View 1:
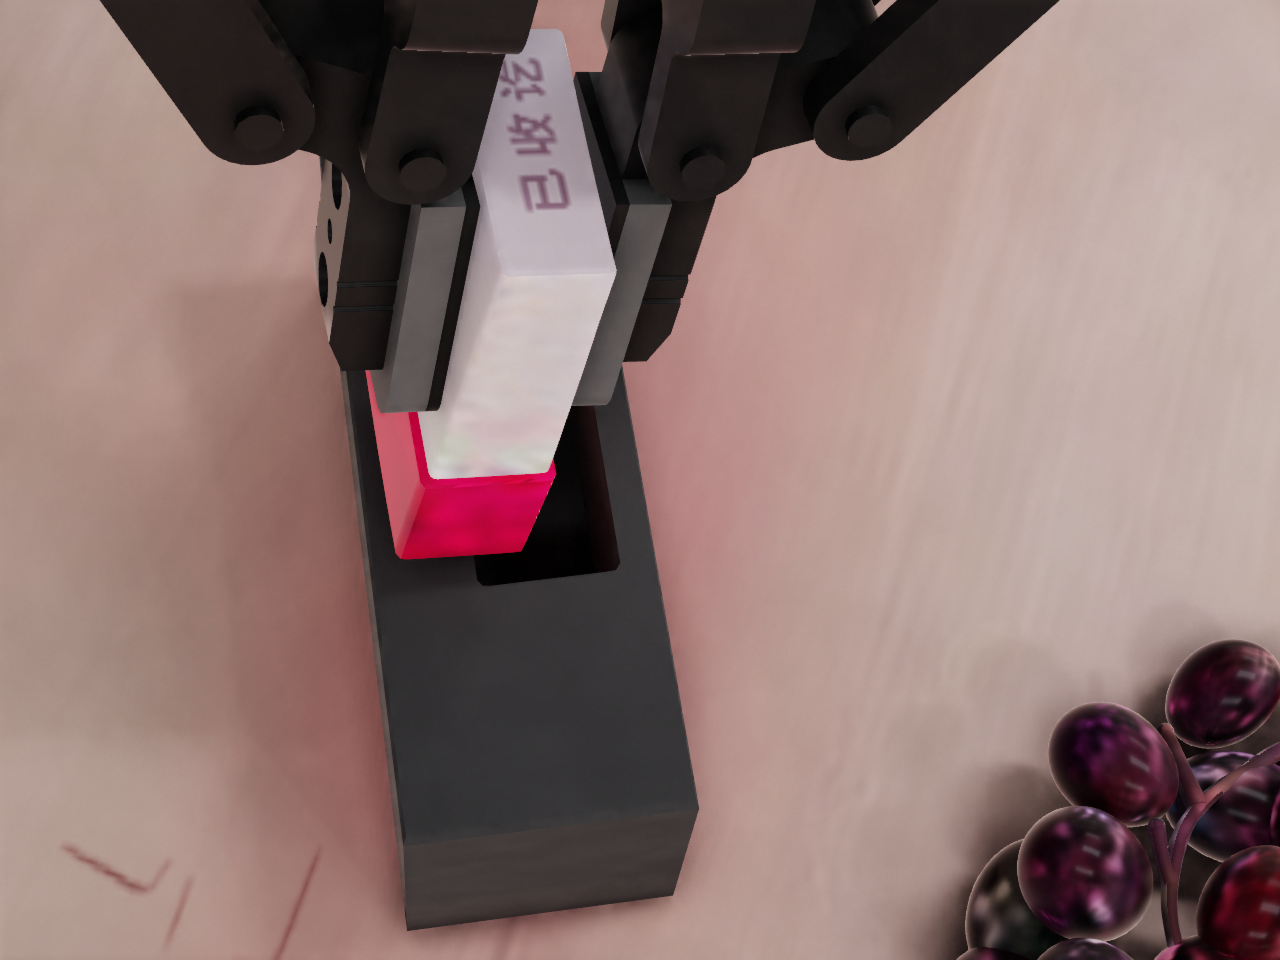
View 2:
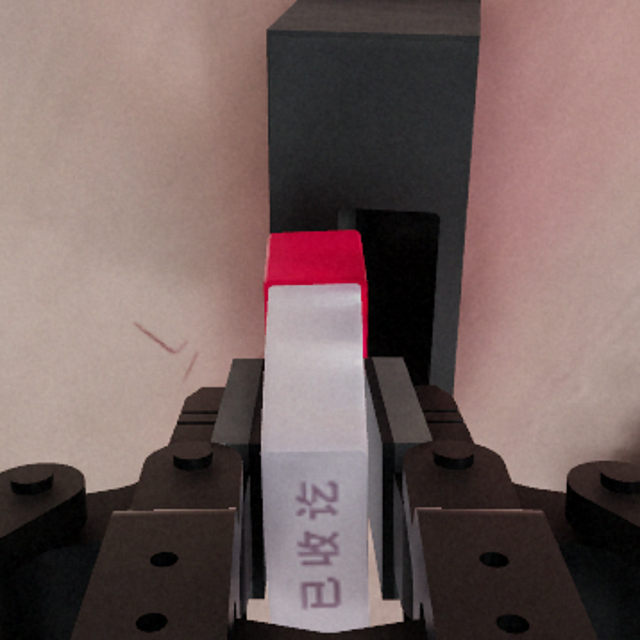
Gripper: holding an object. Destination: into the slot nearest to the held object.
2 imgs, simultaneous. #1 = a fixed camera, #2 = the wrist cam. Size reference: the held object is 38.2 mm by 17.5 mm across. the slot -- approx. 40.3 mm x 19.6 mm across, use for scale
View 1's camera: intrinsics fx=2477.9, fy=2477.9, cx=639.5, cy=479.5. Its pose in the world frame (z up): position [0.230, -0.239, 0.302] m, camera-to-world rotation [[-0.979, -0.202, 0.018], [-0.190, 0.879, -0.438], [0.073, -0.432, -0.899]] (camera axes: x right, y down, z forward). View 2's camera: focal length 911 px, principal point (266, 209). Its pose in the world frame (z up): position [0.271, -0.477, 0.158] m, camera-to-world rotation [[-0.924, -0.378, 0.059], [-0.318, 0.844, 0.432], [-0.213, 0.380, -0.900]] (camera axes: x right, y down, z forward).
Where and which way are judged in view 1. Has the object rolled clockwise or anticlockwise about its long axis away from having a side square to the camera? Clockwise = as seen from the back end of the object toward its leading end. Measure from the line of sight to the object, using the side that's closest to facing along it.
anticlockwise
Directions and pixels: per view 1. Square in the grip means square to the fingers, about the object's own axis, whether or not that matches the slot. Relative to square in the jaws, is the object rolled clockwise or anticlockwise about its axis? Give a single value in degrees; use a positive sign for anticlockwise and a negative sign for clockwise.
1
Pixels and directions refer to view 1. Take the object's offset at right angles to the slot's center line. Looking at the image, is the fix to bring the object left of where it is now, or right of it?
The fix is to bring it right.
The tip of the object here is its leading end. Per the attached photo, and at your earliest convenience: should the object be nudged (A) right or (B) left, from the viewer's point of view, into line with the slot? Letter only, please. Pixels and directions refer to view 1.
A
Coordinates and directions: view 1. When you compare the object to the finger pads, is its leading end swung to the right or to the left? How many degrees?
0°
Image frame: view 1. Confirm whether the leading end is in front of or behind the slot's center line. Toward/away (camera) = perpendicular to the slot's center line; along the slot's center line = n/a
in front
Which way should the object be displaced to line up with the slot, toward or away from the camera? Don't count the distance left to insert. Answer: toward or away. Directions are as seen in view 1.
away
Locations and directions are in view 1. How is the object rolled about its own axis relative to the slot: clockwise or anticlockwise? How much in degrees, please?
anticlockwise, 2°
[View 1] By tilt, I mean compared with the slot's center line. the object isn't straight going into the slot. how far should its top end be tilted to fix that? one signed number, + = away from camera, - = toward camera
-3°
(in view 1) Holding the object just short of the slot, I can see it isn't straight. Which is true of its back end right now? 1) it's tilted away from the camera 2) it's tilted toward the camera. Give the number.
1
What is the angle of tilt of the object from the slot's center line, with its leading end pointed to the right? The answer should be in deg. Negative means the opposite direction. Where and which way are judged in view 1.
-10
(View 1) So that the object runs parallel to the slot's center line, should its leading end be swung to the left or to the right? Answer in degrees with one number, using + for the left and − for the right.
-10
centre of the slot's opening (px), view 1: (529, 445)
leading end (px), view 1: (438, 430)
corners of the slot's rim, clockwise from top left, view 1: (441, 326), (578, 312), (621, 570), (477, 587)
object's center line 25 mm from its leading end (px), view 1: (471, 334)
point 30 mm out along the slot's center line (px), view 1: (537, 341)
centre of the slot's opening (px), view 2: (385, 301)
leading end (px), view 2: (315, 319)
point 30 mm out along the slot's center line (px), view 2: (368, 384)
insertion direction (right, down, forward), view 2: [0.21, -0.38, 0.90]
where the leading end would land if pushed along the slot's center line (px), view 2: (322, 298)
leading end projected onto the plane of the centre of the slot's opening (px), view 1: (438, 459)
